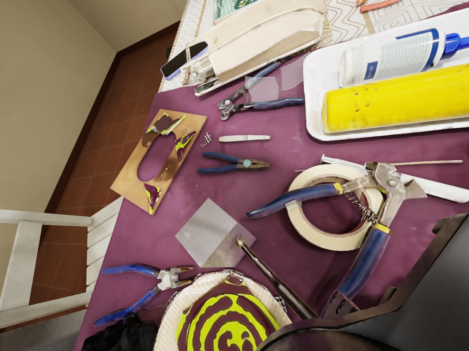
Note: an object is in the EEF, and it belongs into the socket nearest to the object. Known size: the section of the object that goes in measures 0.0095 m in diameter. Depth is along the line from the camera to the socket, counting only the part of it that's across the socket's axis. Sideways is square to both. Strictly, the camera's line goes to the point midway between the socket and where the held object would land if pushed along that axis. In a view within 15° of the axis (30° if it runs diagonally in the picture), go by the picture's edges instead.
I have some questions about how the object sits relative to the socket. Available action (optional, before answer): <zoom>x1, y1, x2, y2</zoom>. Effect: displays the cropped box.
<zoom>190, 210, 290, 310</zoom>
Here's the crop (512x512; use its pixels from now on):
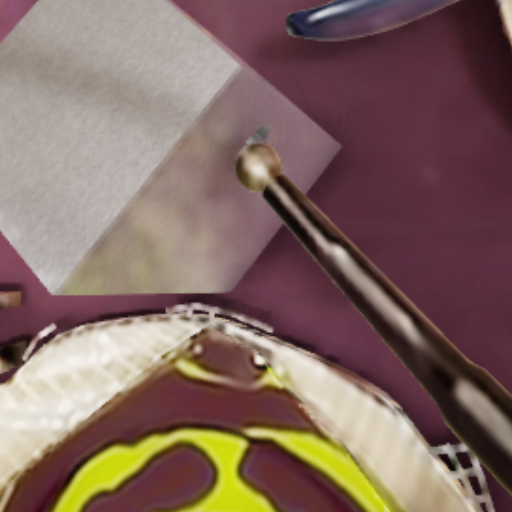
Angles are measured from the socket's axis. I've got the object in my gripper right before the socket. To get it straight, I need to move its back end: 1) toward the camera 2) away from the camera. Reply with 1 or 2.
2
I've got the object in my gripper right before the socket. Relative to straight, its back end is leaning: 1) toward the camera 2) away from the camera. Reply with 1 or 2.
1
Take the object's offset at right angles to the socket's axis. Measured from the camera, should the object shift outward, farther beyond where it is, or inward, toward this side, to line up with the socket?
Outward
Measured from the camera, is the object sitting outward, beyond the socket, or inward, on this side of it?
Inward
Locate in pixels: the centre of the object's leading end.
x=243, y=151
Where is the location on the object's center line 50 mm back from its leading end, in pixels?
x=429, y=348
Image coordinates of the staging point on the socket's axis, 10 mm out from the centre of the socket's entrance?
x=286, y=177
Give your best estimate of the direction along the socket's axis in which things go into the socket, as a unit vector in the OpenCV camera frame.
[-0.71, -0.49, 0.50]
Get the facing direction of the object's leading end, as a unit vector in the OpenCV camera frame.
[-0.61, -0.41, 0.68]
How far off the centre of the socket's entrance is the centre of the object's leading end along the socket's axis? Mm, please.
2 mm
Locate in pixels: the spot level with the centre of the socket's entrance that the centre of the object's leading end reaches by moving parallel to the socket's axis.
x=235, y=144
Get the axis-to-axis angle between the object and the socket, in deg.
12°
